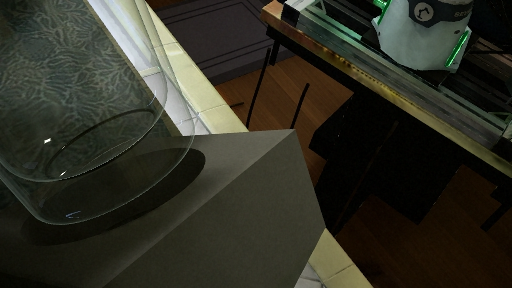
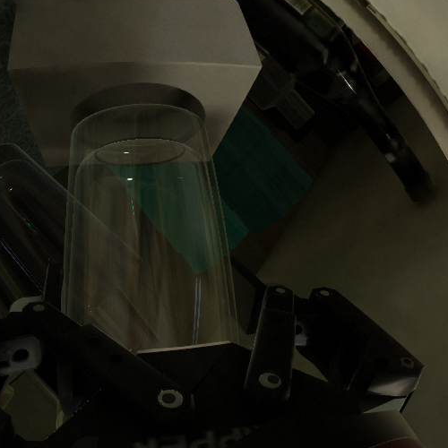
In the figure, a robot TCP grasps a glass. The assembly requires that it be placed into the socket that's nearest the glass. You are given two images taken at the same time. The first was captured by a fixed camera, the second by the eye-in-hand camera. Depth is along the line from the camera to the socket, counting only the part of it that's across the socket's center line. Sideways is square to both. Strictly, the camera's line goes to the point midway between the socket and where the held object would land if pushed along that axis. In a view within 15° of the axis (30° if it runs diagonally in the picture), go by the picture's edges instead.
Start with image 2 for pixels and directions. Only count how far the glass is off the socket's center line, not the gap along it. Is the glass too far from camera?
No
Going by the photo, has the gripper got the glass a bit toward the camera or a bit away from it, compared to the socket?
A bit toward the camera, 5 mm.
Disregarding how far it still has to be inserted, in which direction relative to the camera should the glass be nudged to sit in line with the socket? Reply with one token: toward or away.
away
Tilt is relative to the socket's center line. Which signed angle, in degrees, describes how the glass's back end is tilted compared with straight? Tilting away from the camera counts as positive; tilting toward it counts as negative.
+8.9°
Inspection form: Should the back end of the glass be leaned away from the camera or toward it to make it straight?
The back end should be leaned 8.9° toward the camera.
